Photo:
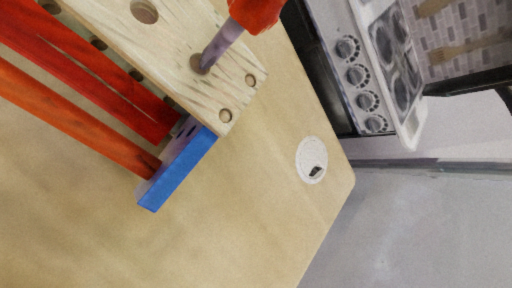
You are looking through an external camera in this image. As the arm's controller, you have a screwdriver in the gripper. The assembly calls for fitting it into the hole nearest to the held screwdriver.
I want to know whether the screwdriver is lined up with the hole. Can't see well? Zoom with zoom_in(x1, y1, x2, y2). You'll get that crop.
zoom_in(160, 10, 260, 110)
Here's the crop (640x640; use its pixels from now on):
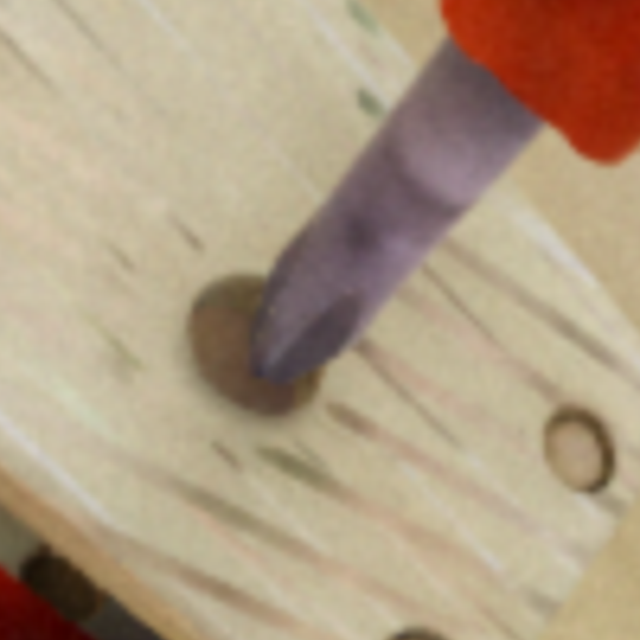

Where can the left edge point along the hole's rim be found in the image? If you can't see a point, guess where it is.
(188, 324)

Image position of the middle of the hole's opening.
(259, 343)

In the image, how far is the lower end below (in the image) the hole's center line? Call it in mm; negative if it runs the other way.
2.8

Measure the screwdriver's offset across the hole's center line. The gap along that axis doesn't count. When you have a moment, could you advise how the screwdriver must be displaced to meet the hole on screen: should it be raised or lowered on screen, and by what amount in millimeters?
Raised, 2.8 mm

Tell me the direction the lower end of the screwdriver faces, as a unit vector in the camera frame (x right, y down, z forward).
[-0.60, 0.16, 0.78]

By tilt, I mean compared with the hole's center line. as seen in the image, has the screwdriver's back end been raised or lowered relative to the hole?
it's been raised.

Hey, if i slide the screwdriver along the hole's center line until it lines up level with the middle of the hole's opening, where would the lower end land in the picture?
(260, 369)

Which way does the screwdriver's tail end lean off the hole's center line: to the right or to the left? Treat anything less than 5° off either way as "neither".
neither

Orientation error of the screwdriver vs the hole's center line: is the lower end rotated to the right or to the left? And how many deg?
Left, 3°

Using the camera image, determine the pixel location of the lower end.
(264, 364)

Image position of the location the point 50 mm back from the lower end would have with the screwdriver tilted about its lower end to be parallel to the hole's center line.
(497, 112)

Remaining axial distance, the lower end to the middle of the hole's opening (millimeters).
1.4 mm
